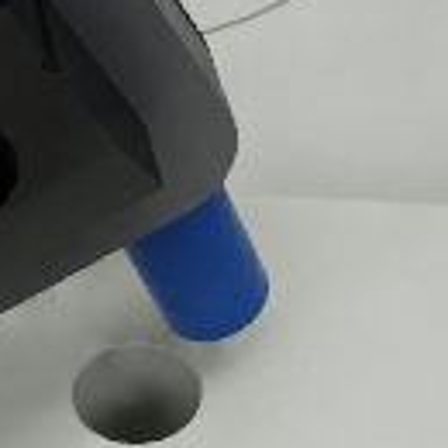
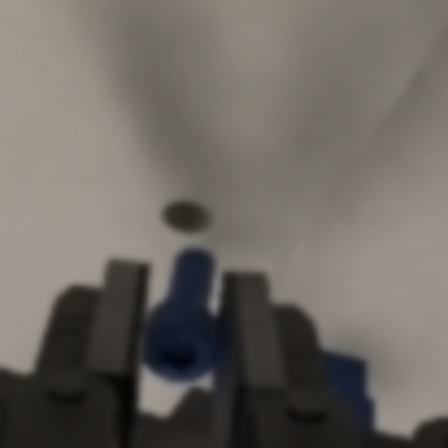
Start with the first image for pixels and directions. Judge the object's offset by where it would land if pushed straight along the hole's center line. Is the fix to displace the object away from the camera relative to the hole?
No
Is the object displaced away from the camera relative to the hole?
Yes
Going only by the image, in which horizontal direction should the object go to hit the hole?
Leftward
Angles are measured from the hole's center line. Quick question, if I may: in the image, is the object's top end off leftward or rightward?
It is off 19° leftward.
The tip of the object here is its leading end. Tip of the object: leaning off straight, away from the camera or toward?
Away
